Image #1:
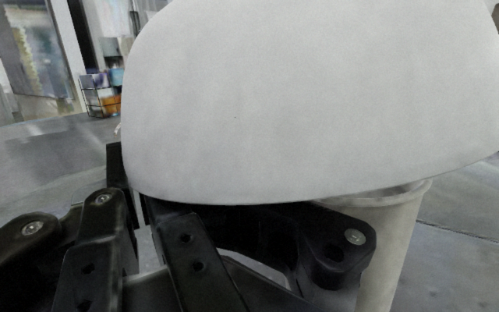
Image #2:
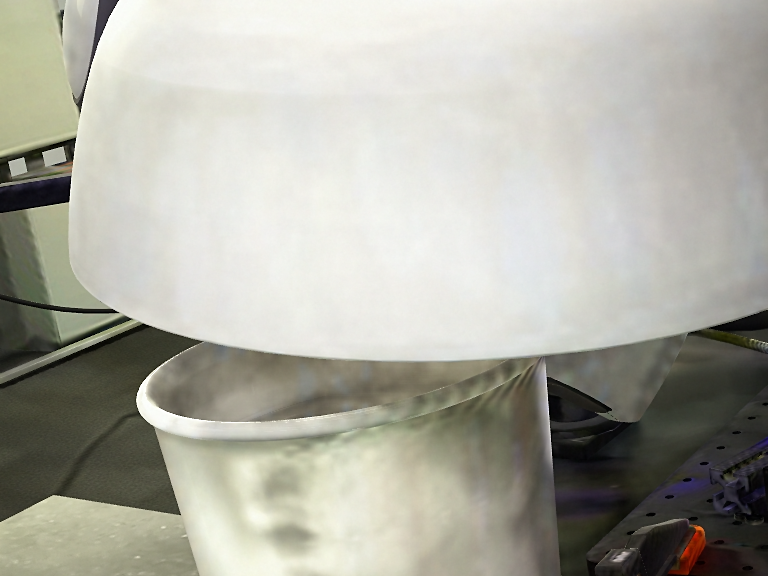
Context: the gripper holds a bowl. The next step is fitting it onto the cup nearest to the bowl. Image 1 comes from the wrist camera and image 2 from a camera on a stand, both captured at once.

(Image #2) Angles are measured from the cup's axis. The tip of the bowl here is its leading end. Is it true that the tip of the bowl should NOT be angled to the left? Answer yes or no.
yes

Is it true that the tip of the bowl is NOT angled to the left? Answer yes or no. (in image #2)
no

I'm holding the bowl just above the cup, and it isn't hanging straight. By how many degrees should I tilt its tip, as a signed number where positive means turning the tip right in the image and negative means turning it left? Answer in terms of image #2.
6°

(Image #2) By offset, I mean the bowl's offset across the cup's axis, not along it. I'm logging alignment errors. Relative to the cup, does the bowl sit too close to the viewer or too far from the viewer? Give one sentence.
It sits too far from the viewer.

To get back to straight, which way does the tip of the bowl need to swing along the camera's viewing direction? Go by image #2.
Toward the camera

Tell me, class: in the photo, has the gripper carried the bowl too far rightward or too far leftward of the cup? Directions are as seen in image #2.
It has carried it too far rightward.
